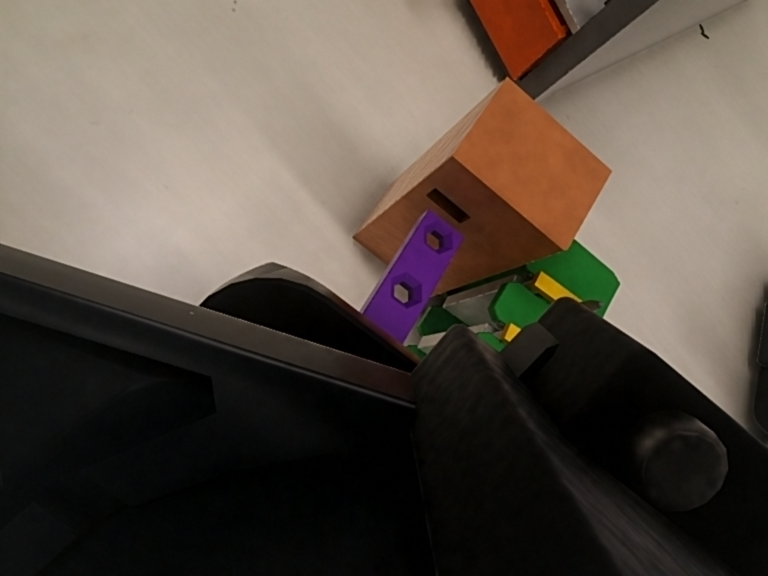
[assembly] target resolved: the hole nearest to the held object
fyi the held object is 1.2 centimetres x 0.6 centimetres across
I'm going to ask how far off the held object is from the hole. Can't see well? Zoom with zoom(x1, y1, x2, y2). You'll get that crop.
zoom(310, 150, 520, 360)
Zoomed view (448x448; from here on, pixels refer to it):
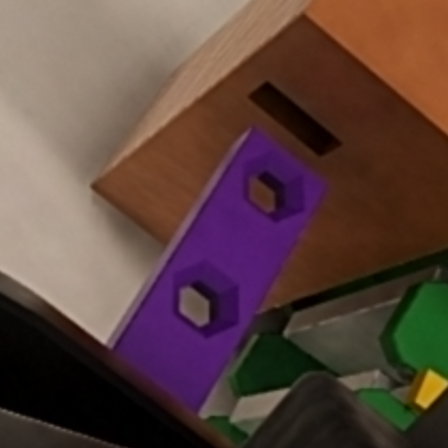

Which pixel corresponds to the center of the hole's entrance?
(294, 120)

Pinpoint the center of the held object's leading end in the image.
(280, 164)

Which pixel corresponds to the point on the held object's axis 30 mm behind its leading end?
(168, 349)

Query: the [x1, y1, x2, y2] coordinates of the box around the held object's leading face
[232, 124, 330, 202]

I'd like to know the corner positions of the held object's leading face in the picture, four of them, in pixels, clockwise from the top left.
(232, 143), (254, 124), (330, 184), (306, 202)

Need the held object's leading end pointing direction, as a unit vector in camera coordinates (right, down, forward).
[0.47, -0.75, 0.47]

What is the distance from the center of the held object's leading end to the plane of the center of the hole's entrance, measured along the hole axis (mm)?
7 mm

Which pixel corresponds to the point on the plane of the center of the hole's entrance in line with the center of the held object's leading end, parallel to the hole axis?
(309, 121)

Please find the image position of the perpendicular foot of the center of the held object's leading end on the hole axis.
(265, 162)

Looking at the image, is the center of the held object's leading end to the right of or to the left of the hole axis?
right

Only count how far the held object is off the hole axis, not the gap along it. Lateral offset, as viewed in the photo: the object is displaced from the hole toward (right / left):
Right

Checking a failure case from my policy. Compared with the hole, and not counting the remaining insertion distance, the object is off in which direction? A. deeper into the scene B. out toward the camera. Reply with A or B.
B

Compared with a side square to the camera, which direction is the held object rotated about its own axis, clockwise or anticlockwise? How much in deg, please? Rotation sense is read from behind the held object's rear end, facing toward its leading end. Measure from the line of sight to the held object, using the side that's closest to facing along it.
clockwise, 12°

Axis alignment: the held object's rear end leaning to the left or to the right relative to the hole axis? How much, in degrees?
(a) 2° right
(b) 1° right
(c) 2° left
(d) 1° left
a

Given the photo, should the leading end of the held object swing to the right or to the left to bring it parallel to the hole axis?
right

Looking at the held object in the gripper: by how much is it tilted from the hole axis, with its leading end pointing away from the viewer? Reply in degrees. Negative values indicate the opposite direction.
10

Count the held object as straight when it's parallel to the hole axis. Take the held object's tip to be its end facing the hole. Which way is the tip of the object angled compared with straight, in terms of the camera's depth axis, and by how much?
Away from the camera, 10°

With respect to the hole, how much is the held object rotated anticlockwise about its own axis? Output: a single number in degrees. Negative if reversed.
1

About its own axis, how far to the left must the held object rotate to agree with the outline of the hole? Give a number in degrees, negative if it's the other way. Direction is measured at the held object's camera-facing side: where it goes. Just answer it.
-1

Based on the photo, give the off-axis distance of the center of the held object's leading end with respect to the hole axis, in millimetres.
3 mm
